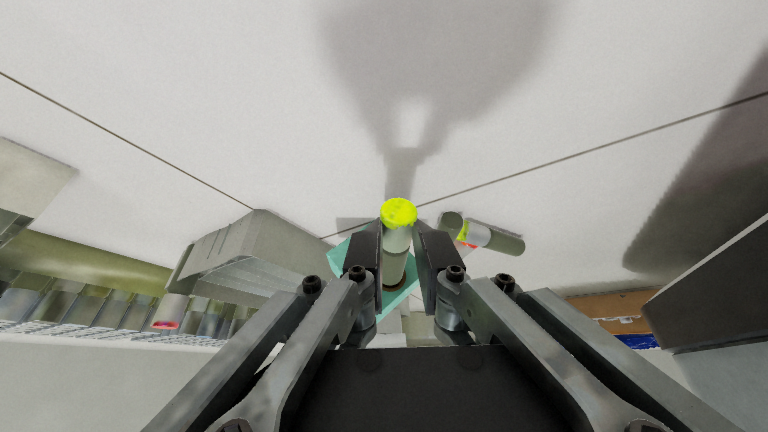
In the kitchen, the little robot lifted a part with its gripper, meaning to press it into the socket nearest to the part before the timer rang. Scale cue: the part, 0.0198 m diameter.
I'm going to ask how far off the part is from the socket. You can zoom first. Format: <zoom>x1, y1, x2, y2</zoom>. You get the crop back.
<zoom>340, 220, 440, 320</zoom>
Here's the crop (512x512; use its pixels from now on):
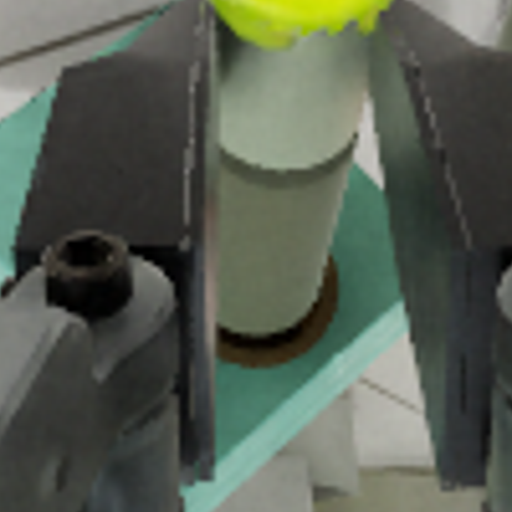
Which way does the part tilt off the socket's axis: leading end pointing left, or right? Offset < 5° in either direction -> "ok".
ok
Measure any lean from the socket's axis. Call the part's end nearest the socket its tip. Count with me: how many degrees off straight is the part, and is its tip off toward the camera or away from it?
4 degrees, toward the camera.
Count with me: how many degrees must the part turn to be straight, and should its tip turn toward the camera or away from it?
4 degrees, away from the camera.
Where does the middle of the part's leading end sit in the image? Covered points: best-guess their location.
x=253, y=276
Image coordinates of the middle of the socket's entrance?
x=255, y=282
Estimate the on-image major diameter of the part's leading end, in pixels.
129
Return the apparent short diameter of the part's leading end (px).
119
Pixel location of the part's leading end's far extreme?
x=266, y=218
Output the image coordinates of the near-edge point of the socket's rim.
x=241, y=349
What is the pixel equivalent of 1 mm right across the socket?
6.6
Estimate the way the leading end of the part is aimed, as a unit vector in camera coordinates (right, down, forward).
[-0.04, 0.61, 0.79]
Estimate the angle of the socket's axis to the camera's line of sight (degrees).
20
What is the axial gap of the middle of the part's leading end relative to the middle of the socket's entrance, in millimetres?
1.8
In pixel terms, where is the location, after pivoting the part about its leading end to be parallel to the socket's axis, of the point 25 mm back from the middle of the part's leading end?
x=267, y=211
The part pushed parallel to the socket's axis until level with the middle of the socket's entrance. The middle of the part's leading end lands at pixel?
x=252, y=280
